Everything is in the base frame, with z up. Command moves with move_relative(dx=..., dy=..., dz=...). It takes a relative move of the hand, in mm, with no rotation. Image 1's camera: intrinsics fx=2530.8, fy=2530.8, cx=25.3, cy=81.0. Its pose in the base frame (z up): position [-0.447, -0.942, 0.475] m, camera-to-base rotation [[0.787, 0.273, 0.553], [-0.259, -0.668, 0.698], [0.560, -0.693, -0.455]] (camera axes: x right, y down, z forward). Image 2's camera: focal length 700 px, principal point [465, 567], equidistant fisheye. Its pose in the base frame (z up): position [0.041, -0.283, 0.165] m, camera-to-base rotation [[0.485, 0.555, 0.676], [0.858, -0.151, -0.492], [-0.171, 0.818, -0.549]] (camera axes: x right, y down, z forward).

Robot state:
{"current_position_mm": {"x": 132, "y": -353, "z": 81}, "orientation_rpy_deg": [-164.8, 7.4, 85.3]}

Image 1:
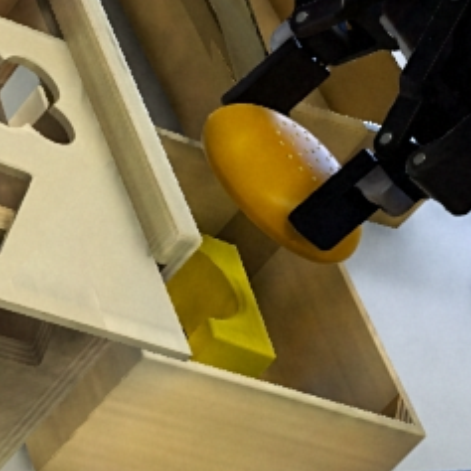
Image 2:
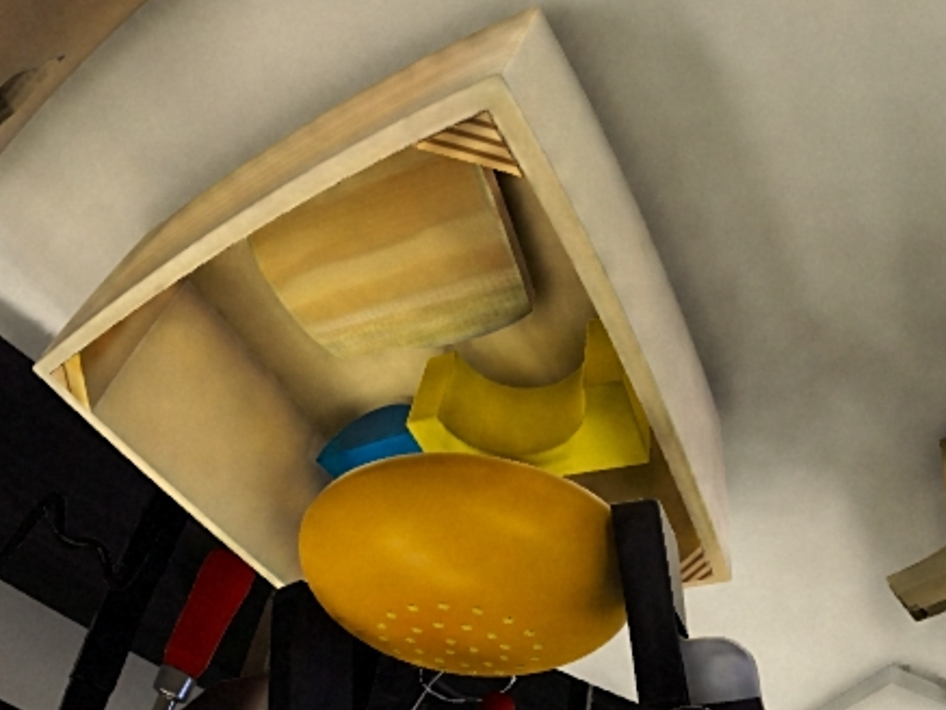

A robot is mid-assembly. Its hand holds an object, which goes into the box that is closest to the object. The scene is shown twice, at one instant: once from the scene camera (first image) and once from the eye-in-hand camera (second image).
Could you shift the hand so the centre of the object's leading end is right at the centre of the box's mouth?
move_relative(dx=-14, dy=-20, dz=-19)
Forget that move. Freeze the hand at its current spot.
move_relative(dx=0, dy=0, dz=0)
